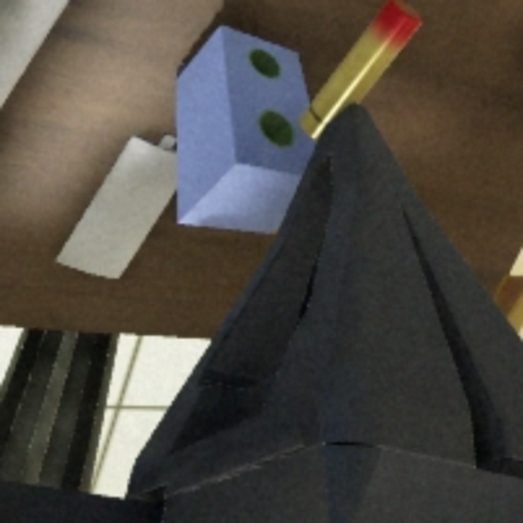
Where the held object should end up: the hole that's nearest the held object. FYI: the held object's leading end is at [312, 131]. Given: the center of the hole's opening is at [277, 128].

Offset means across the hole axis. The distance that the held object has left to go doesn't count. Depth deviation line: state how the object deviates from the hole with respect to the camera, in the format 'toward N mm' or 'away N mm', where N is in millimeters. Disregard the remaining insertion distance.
toward 4 mm

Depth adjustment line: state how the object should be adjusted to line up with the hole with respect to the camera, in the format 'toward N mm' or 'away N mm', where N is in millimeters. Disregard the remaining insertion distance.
away 4 mm

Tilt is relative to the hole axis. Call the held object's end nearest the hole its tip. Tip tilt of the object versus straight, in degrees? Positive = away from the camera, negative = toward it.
-6°

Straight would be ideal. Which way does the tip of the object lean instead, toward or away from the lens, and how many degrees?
Toward the lens, 6°

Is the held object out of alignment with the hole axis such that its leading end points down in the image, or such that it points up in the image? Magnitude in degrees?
down, 7°

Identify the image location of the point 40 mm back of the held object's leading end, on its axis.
[397, 21]

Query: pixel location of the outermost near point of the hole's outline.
[267, 137]

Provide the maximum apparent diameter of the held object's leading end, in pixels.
37 px

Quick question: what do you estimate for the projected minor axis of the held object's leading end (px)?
19 px

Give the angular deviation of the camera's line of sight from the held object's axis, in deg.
60°

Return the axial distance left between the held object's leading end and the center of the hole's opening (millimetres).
11 mm

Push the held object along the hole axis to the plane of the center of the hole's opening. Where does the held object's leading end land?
[289, 154]
